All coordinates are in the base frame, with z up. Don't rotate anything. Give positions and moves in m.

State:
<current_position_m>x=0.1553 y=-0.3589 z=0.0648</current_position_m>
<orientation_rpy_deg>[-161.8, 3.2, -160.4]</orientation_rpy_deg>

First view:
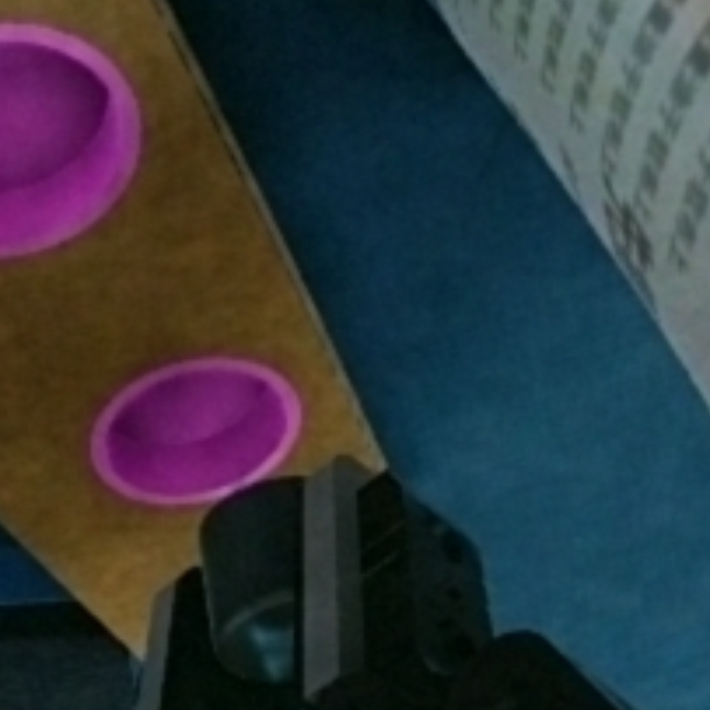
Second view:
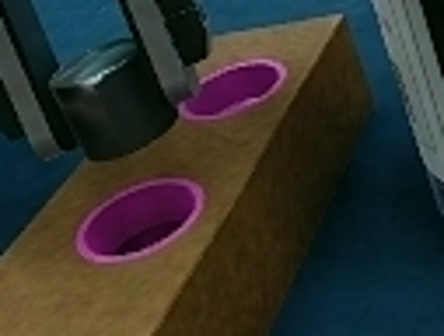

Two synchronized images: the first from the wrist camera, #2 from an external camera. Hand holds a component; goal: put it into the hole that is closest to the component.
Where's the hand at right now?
x=0.1553 y=-0.3589 z=0.0648
